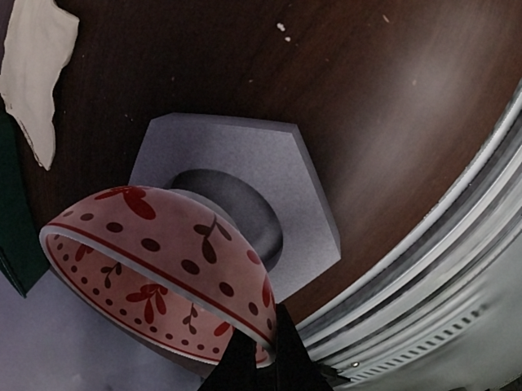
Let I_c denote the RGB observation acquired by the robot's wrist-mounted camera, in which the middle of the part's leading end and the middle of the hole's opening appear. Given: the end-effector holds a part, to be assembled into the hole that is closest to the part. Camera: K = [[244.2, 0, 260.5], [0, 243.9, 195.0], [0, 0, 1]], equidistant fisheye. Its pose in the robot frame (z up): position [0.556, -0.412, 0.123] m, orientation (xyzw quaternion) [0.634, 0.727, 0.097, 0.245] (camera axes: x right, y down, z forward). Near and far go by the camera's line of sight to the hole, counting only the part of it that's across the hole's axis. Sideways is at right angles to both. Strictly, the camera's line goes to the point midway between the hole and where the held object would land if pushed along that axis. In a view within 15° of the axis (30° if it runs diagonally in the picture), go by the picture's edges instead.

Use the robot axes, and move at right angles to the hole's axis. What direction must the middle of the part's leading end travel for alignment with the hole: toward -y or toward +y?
+y
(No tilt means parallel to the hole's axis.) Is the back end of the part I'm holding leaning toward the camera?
No.
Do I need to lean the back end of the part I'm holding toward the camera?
Yes.
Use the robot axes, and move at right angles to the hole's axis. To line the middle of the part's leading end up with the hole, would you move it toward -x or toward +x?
+x
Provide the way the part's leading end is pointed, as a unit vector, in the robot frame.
[-0.20, -0.03, -0.98]
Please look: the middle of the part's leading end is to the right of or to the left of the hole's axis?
left
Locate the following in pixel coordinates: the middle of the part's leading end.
(192, 229)
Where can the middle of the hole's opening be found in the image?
(214, 233)
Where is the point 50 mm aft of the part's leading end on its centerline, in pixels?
(150, 309)
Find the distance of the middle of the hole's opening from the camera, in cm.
14.1 cm
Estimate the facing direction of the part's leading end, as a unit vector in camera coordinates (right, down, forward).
[0.22, -0.62, 0.75]
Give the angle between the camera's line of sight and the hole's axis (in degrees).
43.9 deg
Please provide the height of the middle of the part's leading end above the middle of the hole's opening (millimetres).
7.5 mm
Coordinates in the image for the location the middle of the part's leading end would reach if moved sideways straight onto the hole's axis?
(209, 241)
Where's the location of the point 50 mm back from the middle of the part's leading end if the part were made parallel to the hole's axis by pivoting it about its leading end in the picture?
(141, 296)
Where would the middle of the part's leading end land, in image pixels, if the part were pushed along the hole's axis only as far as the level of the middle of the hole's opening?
(198, 222)
